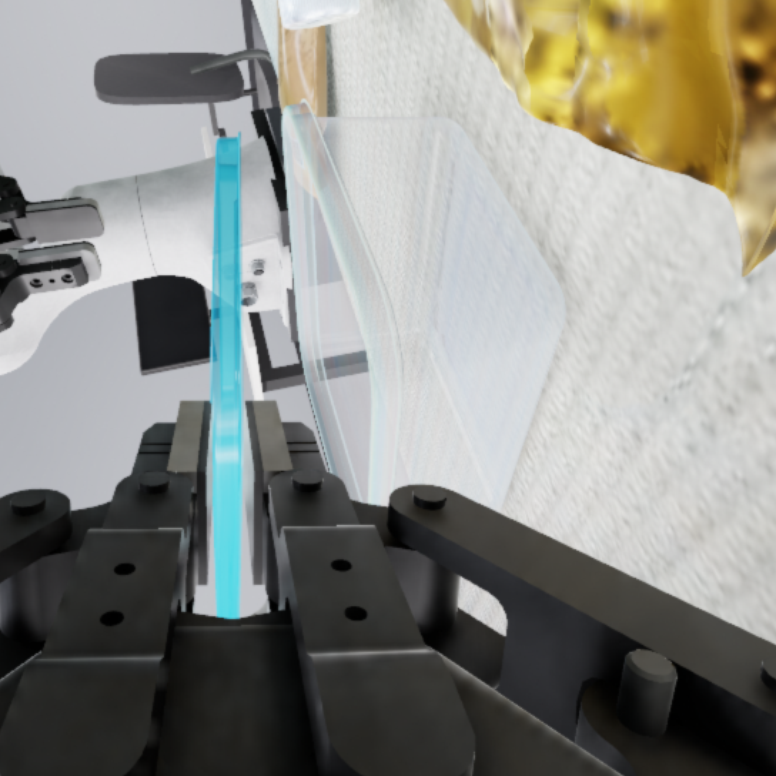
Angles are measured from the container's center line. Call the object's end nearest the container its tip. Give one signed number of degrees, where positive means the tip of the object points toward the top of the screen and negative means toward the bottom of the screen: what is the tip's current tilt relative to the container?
-11

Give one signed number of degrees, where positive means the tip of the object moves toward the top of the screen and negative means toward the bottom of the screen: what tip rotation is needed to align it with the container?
11

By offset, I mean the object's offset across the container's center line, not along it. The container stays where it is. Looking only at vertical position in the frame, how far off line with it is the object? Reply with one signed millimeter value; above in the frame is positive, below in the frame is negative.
-8.7 mm

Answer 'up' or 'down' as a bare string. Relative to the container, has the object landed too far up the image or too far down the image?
down

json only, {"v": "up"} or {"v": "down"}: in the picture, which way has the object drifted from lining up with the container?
{"v": "down"}
